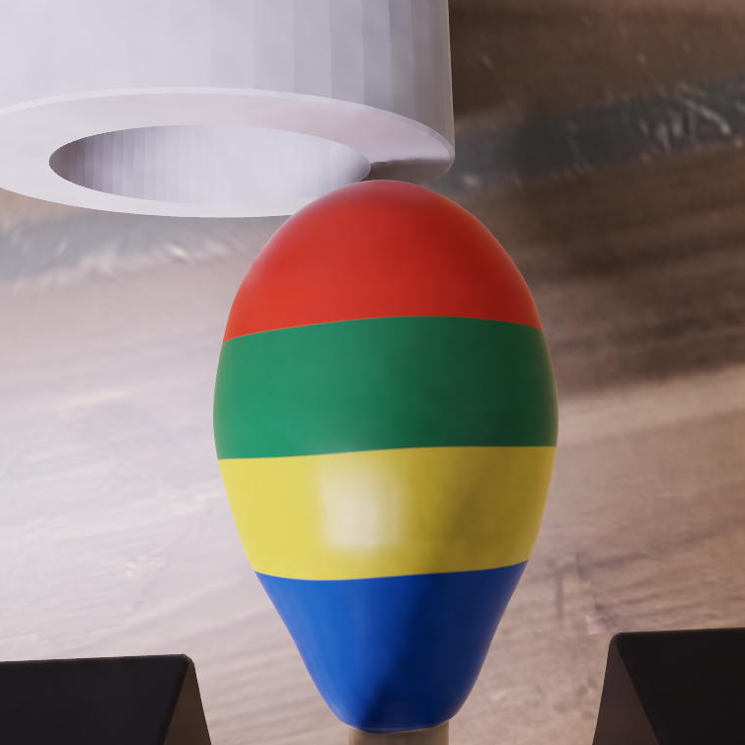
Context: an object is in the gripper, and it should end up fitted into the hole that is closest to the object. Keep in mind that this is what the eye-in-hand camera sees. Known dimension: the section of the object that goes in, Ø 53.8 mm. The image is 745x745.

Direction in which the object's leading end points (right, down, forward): [-0.05, -0.96, 0.27]
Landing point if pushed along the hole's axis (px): (376, 166)
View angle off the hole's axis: 76 degrees
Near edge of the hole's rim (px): (198, 124)
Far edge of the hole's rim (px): (227, 204)
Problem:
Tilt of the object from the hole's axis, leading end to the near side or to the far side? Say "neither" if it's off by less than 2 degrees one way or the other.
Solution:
Far side
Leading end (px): (377, 186)
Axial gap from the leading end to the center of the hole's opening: 3.7 mm
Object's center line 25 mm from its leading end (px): (382, 323)
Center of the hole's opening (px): (215, 171)
